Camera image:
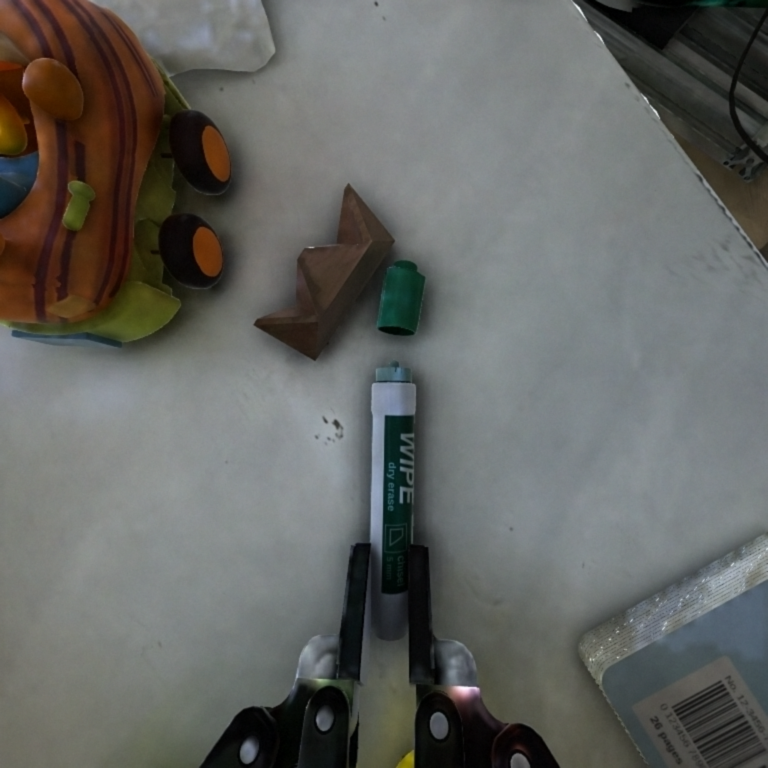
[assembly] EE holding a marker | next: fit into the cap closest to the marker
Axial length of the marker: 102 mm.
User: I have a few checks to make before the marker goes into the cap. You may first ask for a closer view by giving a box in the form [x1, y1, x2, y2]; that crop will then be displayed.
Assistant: [300, 290, 500, 490]
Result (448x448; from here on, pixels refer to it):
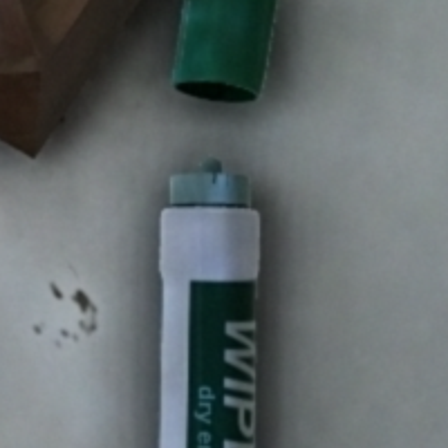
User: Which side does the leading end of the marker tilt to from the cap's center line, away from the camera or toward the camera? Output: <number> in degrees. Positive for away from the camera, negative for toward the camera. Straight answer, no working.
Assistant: 0
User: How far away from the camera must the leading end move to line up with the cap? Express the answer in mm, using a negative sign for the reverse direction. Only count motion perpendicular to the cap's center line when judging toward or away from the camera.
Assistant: 1.7
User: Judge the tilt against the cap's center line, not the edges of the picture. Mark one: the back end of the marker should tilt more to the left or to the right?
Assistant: left
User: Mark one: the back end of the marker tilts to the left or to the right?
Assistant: right
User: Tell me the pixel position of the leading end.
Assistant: [211, 156]
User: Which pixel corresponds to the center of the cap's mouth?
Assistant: [216, 92]
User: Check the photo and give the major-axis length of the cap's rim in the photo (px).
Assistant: 82 px
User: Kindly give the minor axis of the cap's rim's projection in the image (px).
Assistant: 18 px
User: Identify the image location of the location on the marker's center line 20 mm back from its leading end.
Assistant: [209, 269]
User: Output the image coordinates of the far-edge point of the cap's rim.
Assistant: [214, 100]
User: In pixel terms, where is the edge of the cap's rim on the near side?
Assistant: [217, 82]
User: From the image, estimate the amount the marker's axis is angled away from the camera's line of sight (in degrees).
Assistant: 83°
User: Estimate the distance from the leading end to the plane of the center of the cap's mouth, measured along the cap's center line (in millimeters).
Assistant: 11.9 mm
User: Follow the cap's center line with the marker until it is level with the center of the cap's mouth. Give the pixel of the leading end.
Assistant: [220, 90]
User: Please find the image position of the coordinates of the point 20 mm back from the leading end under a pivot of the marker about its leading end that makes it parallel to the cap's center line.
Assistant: [196, 268]
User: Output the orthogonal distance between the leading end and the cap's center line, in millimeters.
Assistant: 1.9 mm
